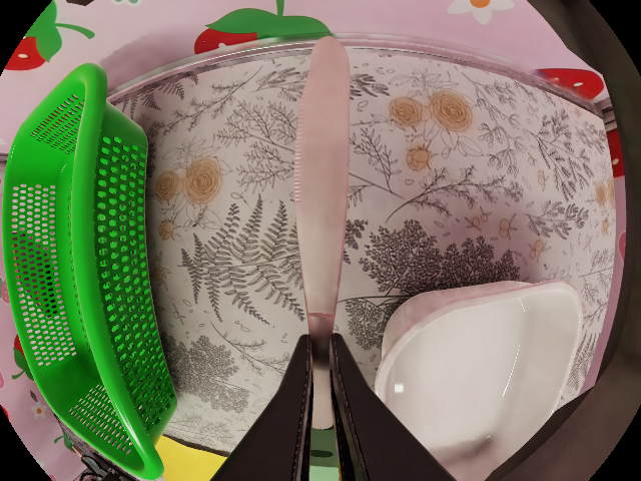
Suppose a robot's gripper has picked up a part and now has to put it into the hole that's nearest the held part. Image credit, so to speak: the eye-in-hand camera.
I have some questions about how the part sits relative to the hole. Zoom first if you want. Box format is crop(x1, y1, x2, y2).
crop(250, 330, 400, 480)
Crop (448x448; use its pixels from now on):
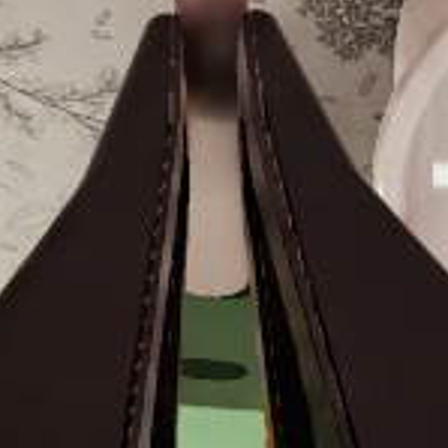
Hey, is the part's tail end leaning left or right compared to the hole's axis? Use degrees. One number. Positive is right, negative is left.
-0.2
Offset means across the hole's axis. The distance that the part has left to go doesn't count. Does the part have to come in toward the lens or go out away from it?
in
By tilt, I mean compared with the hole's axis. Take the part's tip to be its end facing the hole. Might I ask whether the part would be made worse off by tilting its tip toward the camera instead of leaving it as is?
No
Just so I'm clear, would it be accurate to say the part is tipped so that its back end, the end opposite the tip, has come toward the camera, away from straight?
Yes
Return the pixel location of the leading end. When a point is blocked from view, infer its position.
(208, 293)
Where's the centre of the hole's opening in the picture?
(206, 369)
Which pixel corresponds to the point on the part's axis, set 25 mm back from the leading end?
(209, 239)
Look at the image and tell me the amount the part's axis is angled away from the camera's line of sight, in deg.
25.7
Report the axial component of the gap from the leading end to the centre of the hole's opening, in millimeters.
22
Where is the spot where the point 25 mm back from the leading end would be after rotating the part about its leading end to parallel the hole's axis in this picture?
(210, 211)
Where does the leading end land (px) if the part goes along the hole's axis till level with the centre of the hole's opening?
(207, 354)
